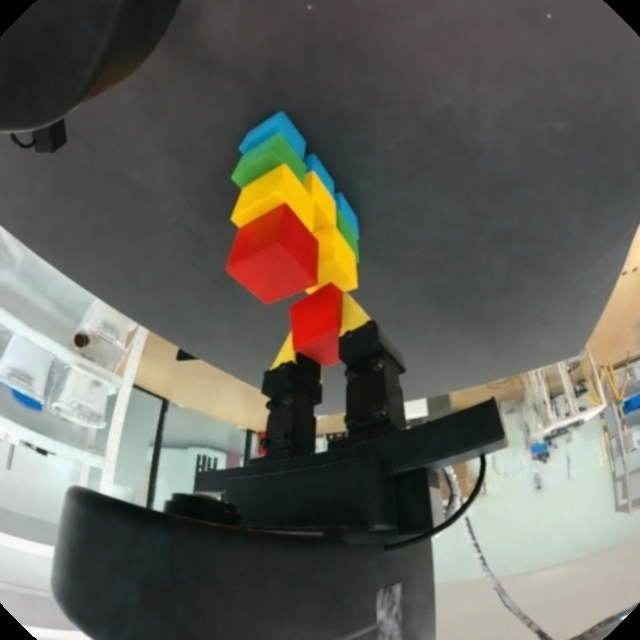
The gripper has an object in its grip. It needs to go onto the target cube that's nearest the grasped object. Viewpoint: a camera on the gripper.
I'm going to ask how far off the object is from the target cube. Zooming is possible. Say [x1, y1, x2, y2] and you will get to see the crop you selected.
[230, 220, 390, 380]
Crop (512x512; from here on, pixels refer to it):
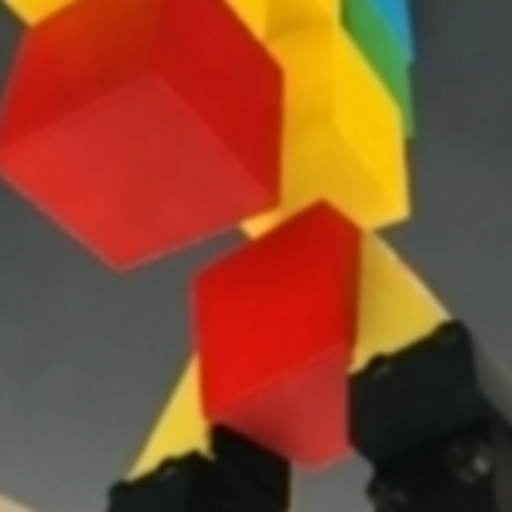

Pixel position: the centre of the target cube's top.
(303, 198)

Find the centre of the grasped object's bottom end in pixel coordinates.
(306, 272)

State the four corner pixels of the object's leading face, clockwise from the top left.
(189, 274), (322, 192), (419, 271), (293, 338)

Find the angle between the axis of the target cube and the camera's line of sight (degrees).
49°

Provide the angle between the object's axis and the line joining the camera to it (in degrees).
53°

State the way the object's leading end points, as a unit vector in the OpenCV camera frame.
[-0.10, -0.82, 0.57]

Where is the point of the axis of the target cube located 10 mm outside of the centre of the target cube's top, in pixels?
(302, 240)

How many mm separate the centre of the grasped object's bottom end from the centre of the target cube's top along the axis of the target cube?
13.9 mm

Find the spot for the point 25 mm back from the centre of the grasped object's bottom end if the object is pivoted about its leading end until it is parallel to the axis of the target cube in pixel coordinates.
(305, 394)

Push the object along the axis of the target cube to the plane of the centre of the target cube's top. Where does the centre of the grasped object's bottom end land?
(307, 213)

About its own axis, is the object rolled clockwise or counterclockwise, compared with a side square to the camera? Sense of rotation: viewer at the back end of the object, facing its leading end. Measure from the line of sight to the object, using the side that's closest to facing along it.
Counterclockwise

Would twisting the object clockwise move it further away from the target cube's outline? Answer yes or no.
No

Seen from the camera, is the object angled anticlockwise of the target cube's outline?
Yes

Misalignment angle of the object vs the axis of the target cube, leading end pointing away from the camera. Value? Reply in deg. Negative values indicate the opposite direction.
1

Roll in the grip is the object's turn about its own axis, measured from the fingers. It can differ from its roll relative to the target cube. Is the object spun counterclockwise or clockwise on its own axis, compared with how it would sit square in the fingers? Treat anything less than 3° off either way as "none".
none

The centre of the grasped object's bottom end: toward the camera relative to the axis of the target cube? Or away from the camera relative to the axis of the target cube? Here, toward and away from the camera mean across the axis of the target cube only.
Away

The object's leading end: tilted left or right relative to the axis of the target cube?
Left
